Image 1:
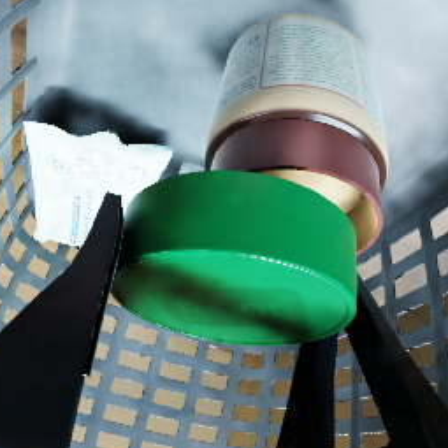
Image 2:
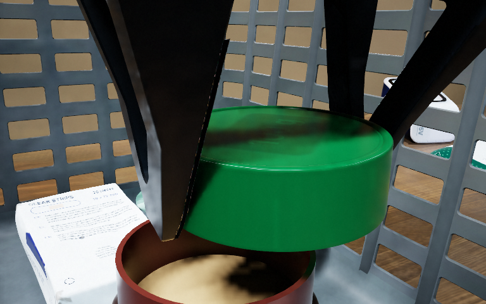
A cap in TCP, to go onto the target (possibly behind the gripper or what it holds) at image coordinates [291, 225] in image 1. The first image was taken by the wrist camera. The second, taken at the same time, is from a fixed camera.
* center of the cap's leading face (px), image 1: (238, 244)
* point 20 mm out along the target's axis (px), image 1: (286, 281)
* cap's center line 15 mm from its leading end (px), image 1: (232, 292)
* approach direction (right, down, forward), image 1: [0.19, -0.82, 0.55]
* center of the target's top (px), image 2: (217, 246)
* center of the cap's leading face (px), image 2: (272, 192)
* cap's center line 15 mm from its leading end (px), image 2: (274, 146)
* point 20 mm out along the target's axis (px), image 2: (217, 184)
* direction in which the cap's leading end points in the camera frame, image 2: [-0.01, 0.95, 0.32]
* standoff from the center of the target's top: 14.7 mm
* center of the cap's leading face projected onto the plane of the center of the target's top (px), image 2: (270, 235)
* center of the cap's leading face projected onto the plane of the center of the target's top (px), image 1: (244, 203)
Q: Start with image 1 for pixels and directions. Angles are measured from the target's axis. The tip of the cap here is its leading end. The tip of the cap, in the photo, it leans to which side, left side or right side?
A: left
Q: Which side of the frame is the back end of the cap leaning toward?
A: Right
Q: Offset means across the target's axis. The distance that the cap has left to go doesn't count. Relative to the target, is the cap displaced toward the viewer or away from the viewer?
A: Toward the viewer
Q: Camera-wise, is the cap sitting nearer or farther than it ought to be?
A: nearer
